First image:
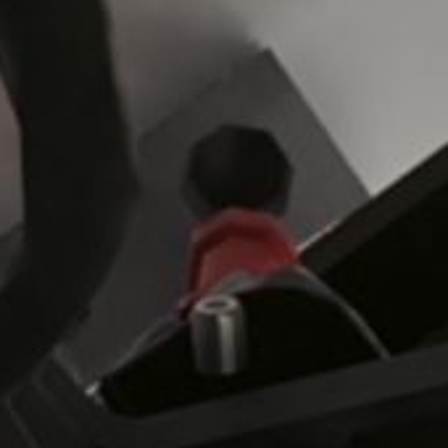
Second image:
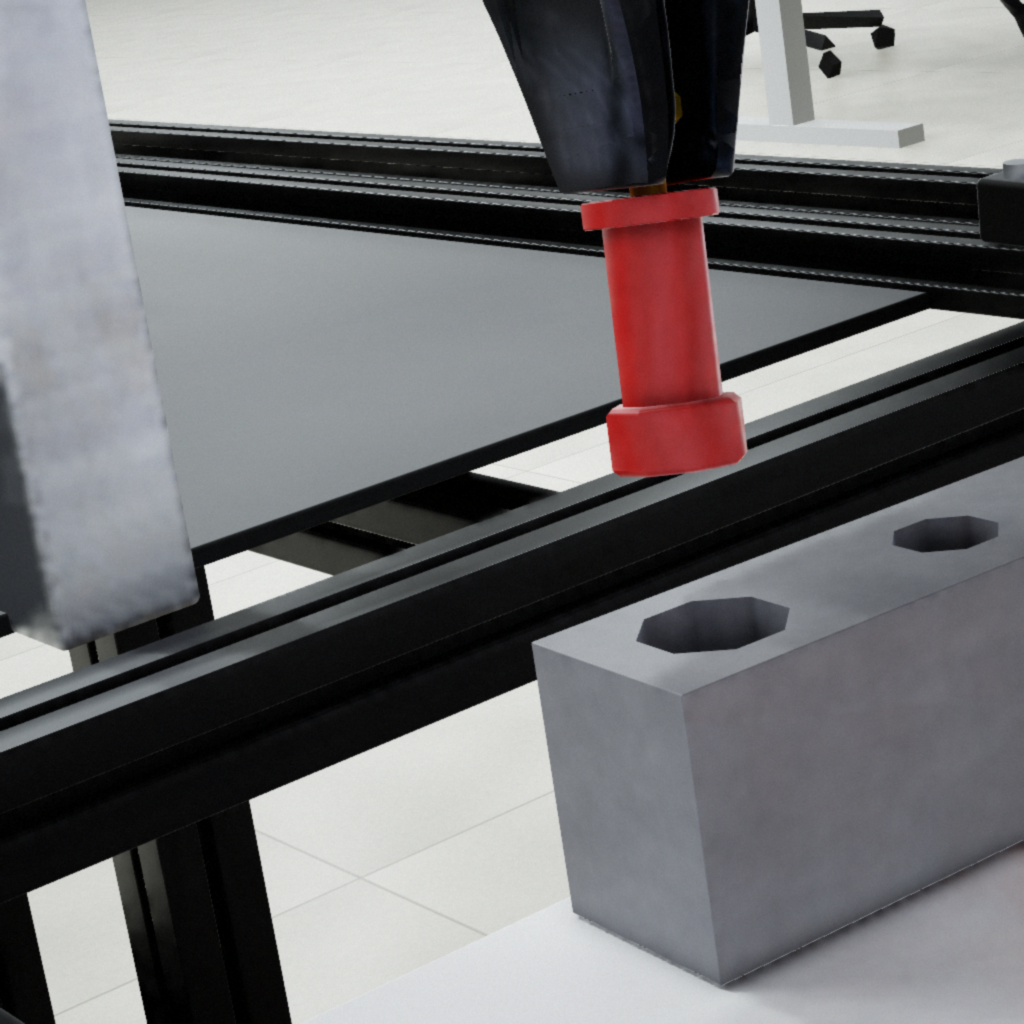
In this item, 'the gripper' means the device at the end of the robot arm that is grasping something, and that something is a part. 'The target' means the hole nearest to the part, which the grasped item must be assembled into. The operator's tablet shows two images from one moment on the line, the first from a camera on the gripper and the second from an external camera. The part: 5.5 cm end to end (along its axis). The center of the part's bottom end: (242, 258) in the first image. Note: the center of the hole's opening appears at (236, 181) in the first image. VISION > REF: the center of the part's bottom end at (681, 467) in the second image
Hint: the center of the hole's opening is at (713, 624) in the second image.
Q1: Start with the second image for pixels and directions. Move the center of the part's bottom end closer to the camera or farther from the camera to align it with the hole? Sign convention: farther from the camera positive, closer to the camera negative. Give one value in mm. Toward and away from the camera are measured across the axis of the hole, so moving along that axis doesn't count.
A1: -12
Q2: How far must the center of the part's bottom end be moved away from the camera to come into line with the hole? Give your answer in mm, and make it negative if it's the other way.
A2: -12
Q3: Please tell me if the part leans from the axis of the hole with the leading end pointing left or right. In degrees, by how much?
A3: 1° left
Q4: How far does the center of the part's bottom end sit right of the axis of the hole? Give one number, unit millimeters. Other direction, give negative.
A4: -2
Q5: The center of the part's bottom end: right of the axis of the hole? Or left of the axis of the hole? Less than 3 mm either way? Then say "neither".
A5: neither
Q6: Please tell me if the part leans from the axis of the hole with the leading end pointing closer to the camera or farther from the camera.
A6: Closer
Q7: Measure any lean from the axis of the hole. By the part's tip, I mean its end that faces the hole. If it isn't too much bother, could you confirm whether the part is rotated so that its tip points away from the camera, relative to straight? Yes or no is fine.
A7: No
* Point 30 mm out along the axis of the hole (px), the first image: (234, 196)
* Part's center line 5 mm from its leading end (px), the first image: (241, 267)
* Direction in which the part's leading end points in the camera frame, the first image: [0.09, -0.33, 0.94]
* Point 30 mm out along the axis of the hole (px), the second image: (686, 425)
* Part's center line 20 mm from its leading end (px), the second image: (665, 332)
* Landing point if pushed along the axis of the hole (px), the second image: (698, 598)
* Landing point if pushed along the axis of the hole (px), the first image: (243, 242)
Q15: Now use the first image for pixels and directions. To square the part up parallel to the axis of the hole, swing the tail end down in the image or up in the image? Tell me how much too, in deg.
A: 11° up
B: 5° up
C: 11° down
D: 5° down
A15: A
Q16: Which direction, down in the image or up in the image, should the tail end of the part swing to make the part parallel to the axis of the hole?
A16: Up
